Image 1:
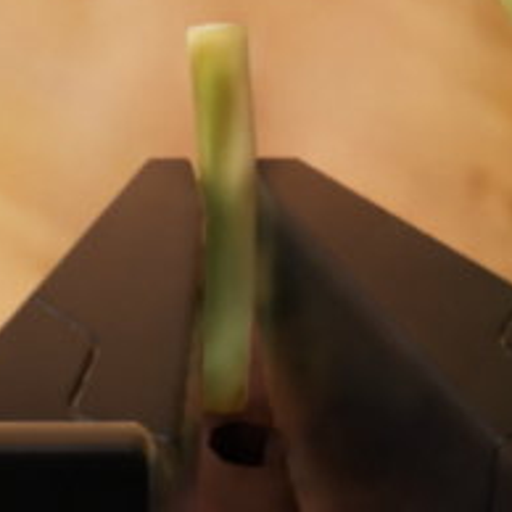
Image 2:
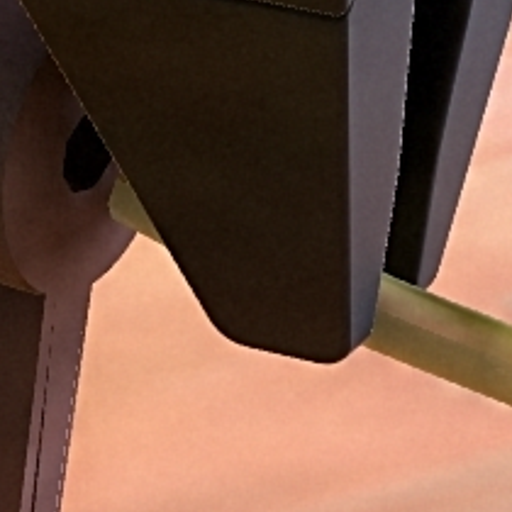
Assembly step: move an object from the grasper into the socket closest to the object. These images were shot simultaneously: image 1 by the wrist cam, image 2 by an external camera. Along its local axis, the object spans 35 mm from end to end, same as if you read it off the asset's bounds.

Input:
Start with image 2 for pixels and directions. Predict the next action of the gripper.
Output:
Tilt the object's back end 8° toward the top of the picture and 9° toward the viewer, pivoting on its leading end. Shift the object 1.7 mm toward the top of the picture and 3.6 mm toward the viewer. Then slide it straight in.
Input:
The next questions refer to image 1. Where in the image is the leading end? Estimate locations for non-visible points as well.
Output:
(218, 402)
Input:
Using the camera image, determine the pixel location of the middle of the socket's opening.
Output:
(245, 443)
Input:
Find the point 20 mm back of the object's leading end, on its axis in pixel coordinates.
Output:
(218, 187)
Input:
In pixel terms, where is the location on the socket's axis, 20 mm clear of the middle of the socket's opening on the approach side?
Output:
(267, 243)
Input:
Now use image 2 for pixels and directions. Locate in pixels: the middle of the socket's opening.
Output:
(89, 149)
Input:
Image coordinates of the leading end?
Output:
(127, 185)
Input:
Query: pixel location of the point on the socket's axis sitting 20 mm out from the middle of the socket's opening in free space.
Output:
(322, 216)
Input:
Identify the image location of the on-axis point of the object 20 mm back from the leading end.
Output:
(363, 295)
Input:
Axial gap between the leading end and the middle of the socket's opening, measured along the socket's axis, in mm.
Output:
1.7 mm
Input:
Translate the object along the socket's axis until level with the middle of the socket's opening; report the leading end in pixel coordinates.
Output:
(108, 179)
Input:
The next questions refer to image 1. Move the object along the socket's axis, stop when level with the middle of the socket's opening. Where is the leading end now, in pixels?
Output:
(217, 418)
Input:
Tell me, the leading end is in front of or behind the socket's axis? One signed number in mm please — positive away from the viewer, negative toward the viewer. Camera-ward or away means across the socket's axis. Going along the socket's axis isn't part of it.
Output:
2.9
